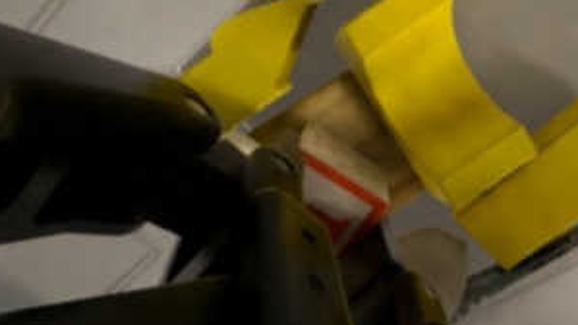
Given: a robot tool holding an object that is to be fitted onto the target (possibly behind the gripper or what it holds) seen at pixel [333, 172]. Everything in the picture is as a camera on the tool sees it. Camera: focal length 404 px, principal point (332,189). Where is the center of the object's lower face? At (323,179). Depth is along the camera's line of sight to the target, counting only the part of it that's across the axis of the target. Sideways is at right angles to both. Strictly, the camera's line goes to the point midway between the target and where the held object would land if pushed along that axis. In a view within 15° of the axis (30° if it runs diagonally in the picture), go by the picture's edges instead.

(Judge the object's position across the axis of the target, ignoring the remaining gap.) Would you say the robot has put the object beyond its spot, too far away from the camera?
Yes
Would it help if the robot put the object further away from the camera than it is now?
No
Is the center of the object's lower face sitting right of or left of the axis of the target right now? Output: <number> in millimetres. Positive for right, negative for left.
-2.3
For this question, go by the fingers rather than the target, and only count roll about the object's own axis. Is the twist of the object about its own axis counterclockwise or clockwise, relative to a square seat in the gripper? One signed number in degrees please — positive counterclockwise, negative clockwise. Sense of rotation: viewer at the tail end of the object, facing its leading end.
10
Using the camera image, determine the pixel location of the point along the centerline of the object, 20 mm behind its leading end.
(319,202)
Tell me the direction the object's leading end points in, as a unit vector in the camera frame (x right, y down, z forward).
[0.05, -0.36, 0.93]
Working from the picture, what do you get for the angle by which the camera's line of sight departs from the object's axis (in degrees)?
20
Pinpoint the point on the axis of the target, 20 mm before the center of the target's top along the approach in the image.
(326,193)
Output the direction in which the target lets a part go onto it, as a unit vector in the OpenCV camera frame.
[0.12, -0.36, 0.93]
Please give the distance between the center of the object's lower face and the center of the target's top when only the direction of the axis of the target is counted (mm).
3.0
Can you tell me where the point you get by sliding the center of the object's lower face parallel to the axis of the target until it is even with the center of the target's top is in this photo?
(324,176)
